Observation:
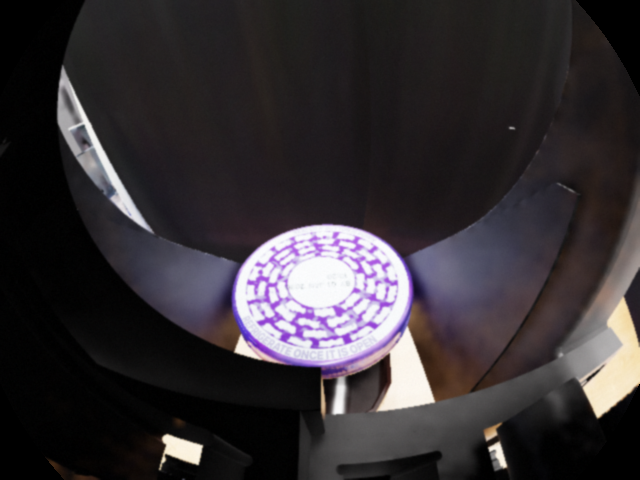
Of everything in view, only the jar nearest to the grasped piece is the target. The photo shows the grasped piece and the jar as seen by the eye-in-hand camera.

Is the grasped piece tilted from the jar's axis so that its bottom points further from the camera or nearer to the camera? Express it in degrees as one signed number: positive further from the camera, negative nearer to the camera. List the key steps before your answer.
If it were straight, the grasped piece would be seen about 28° from end-on
It's seen about 38° from end-on
Its upper end leans 38 - 28 = 10° further from the camera, so its bottom points nearer to the camera
Final answer: -10
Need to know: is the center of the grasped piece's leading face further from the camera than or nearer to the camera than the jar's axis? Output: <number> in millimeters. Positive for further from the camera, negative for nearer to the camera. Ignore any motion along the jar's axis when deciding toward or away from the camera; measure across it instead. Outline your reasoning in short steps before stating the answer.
Bottom at x=322, y=294, jar at x=330, y=369
Gap along the axis ≈ 36.9 mm
Pushed straight on, it lands at x=325, y=327
Its miss has a component of 42.0 px further from the camera
Scale that way ≈ 1.91 px/mm
Offset = 42.0 / 1.91 = 22.0 mm
Final answer: 22.0
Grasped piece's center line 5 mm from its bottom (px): x=321, y=285
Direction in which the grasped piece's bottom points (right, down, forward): [0.07, 0.77, 0.63]
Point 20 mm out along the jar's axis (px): x=329, y=360
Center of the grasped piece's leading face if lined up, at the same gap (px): x=328, y=350
